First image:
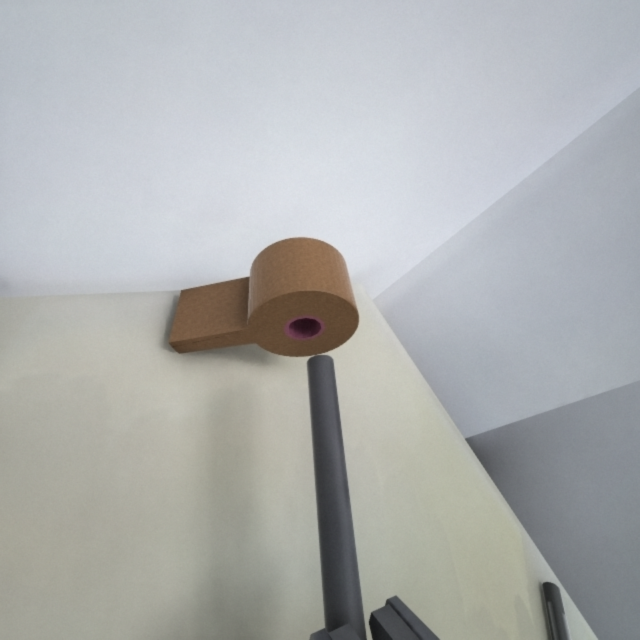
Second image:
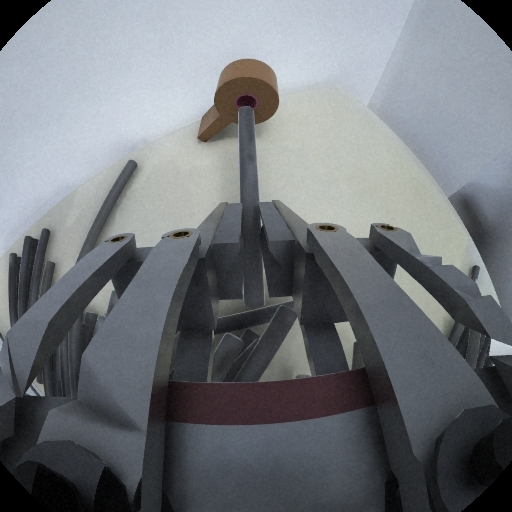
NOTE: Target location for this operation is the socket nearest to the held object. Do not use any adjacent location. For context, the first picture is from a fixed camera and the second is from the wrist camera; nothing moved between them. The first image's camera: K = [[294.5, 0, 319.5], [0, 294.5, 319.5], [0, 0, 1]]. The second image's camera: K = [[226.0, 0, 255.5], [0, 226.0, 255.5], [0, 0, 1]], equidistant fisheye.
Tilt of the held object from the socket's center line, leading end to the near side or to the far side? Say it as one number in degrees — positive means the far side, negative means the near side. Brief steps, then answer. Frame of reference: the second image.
Leading end at [245, 110]
50 mm back along its center line: [248, 167]
If it were straight, that would be at [242, 161]
The difference has a component of 5.7 px to the far side
At about 1.03 px/mm, that's 5.7 / 1.03 = 5.5 mm
Its rear end leans asin(5.5 / 50) = 6° that way, so its leading end points to the near side
So: -6
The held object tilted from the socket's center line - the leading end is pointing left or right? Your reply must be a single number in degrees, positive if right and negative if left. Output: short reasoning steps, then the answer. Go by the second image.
Leading end at [245, 110]
50 mm back along its center line: [248, 167]
If it were straight, that would be at [242, 161]
The difference has a component of 5.9 px right
At about 1.69 px/mm, that's 5.9 / 1.69 = 3.5 mm
Its rear end leans asin(3.5 / 50) = 4° that way, so its leading end points left
So: -4
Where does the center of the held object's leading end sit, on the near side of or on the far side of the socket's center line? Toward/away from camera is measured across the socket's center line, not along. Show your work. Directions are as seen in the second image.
The second image: leading end at [245, 110], socket at [246, 102]
The first image: leading end at [319, 358], socket at [304, 328]
Let g be the gap along the axis, d the offset away from the second image's camera, and s the offset to the right in the second image
s ≈ 0.0 mm
In the second image it looks 5.6 mm out along the axis: 0.58 g + 0.81 d = 5.6
In the first image it looks 12.8 mm out along the axis: 0.81 g + 0.43 d + 0.4 s = 12.8
Solving: g = 19.6 mm, d = -7.1 mm
So: Near side
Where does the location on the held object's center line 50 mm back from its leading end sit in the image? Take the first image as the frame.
[333, 502]
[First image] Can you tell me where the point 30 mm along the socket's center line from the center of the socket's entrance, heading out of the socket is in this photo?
[310, 388]
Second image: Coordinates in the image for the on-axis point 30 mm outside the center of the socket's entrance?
[244, 126]
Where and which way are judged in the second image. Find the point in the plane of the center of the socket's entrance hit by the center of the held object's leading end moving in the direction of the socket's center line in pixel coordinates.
[246, 95]
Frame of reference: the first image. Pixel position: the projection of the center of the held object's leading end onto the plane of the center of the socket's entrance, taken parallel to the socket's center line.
[315, 320]
